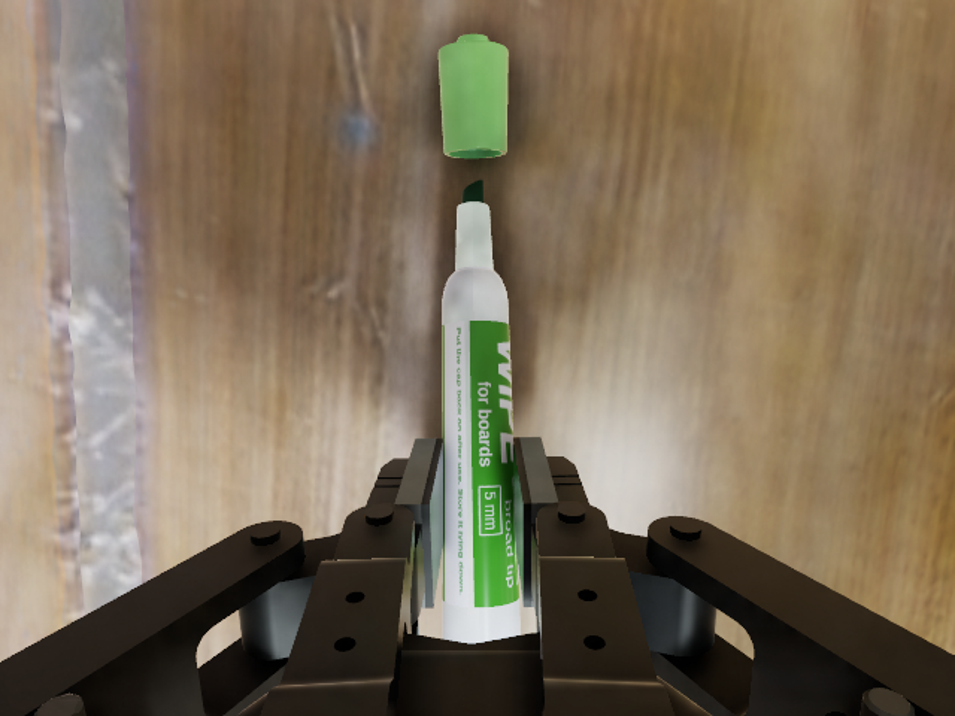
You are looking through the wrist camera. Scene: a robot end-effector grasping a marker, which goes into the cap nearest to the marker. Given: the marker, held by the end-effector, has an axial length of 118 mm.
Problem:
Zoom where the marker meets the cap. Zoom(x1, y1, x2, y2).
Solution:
zoom(390, 110, 580, 300)
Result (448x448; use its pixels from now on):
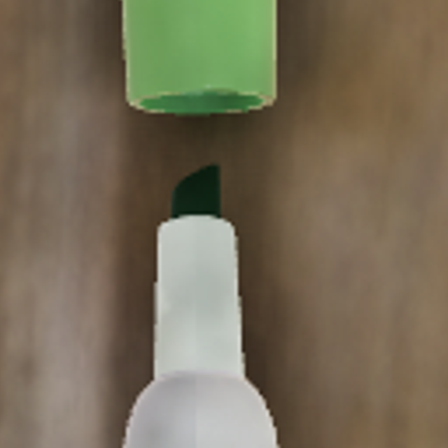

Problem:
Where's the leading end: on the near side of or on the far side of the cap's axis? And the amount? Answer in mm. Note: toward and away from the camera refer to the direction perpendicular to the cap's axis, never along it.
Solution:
Can't tell exactly from this view: somewhere between 8 mm to the near side and 3 mm to the far side. I'd look again from closer, or from another side.

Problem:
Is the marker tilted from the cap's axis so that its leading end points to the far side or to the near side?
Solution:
far side

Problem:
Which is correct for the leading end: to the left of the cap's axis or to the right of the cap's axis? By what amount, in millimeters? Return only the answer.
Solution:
0 mm
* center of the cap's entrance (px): [201, 102]
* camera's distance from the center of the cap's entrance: 17.1 cm
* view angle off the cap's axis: 81°
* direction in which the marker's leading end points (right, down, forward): [-0.02, -0.99, 0.10]
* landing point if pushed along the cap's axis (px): [202, 99]
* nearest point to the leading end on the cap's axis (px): [203, 167]
